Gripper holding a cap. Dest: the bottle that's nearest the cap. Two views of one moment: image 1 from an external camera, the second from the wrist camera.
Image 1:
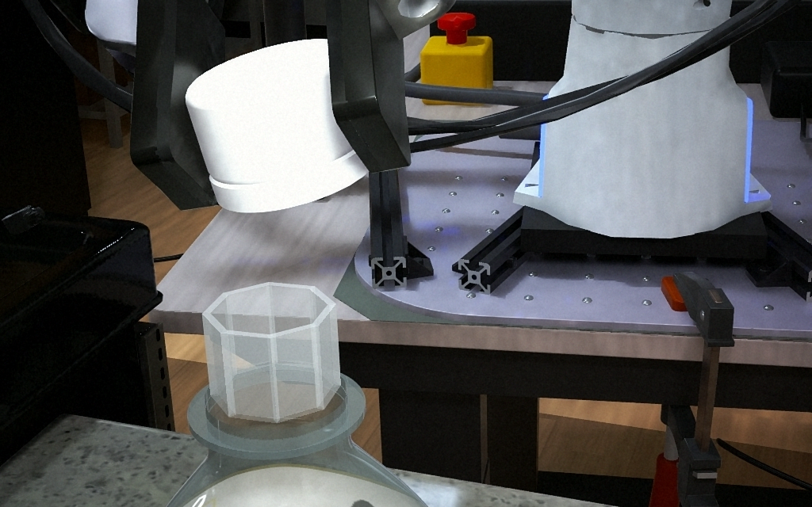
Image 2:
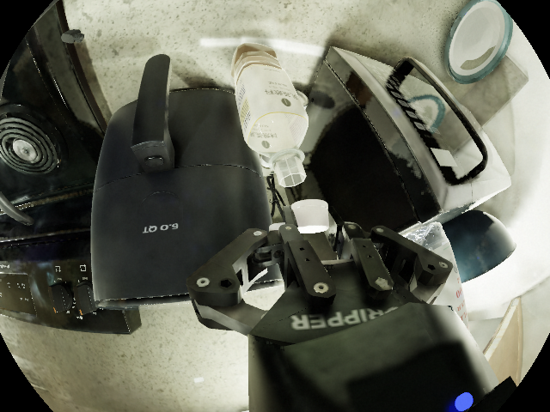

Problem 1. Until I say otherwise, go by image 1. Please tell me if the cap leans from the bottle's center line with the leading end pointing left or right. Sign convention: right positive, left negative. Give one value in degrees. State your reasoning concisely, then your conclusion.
Leading end at (298, 175)
10 mm back along its center line: (281, 121)
If it were straight, that would be at (295, 119)
The difference has a component of 13.4 px left
At about 5.95 px/mm, that's 13.4 / 5.95 = 2.3 mm
Its rear end leans asin(2.3 / 10) = 13° that way, so its leading end points right
Final answer: 13
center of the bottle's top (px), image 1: (269, 308)
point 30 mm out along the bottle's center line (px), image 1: (256, 149)
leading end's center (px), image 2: (309, 205)
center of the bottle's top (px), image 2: (292, 180)
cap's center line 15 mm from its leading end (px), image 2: (310, 223)
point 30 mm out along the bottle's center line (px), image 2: (302, 213)
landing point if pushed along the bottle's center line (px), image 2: (300, 178)
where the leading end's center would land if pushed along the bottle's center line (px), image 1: (307, 307)

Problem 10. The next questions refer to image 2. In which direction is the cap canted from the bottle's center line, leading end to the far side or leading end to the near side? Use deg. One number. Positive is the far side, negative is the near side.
-1
